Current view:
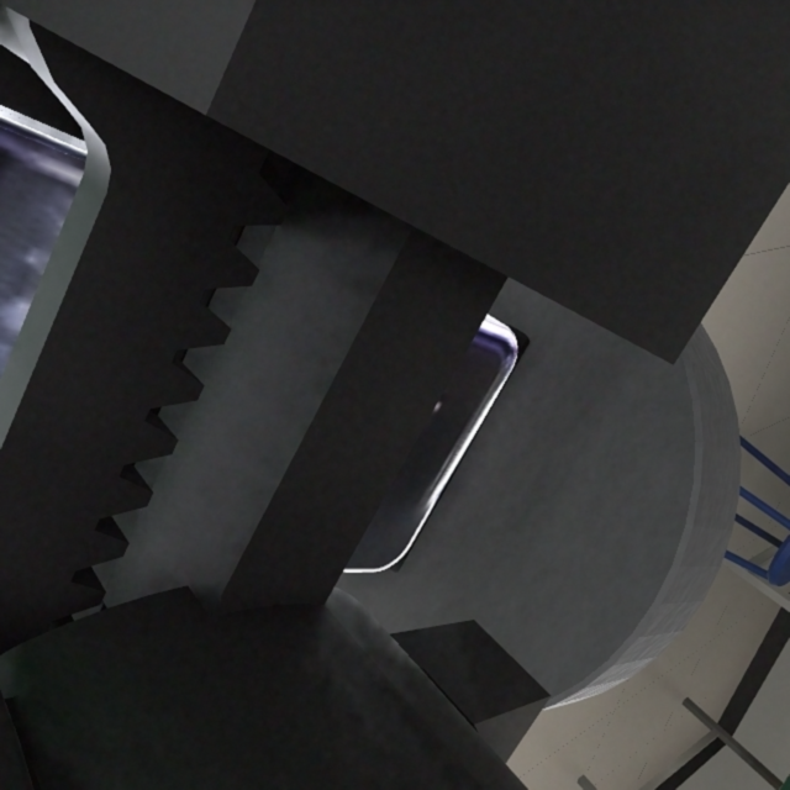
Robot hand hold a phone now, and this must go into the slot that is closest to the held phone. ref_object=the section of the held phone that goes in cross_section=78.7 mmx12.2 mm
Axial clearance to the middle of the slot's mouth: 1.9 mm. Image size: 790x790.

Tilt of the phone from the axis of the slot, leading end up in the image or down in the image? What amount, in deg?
0°
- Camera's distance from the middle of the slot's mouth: 21.0 cm
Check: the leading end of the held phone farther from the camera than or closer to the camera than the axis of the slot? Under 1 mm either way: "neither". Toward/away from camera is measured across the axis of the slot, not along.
Closer
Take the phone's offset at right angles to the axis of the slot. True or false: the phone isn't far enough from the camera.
True
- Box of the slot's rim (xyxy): [371, 318, 532, 575]
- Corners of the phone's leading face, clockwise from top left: (494, 336), (523, 355), (404, 560), (382, 535)
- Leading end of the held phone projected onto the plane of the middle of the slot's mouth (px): (452, 451)
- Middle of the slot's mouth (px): (446, 449)
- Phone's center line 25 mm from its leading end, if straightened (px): (388, 439)
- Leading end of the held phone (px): (448, 450)
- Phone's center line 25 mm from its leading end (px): (388, 439)
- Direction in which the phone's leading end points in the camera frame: [0.68, 0.17, 0.71]
